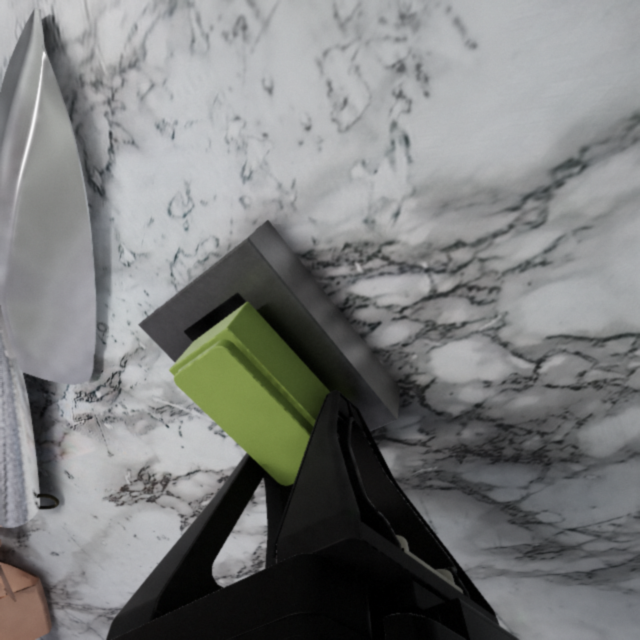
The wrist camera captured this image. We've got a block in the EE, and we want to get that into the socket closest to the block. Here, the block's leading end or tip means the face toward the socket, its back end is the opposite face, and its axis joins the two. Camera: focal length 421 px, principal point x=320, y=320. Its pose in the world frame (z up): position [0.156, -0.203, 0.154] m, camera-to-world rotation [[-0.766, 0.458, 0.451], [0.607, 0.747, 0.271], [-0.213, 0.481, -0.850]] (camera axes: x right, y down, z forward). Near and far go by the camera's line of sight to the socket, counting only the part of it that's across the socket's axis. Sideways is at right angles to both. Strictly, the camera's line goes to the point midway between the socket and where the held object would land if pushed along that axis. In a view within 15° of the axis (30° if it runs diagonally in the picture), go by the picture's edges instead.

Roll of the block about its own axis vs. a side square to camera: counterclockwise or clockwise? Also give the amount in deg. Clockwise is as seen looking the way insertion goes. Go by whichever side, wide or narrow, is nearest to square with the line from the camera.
27 deg clockwise

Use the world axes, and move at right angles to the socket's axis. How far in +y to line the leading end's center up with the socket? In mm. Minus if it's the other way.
-3.5

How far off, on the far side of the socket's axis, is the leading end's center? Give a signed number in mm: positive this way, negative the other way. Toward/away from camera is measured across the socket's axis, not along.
-5.1

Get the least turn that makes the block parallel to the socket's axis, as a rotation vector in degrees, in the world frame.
[0, 0, 0]

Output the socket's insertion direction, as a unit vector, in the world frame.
[0.00, 0.00, -1.00]

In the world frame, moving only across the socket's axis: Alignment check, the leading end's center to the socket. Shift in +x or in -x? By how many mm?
7.4 mm +x

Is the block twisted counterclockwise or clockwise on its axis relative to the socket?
Counterclockwise

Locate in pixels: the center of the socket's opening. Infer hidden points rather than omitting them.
x=262, y=371

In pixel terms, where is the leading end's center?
x=275, y=381

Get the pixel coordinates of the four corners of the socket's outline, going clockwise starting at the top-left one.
x=183, y=331, x=237, y=292, x=340, y=411, x=282, y=437

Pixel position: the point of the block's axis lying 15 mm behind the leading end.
x=262, y=406

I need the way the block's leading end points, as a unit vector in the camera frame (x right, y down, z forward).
[0.21, -0.49, 0.85]

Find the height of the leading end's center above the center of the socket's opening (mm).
7.2

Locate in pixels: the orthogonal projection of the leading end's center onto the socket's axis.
x=256, y=382

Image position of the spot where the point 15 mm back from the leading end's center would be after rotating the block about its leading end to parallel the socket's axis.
x=262, y=406

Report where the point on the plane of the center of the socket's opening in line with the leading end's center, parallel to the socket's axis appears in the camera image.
x=280, y=370
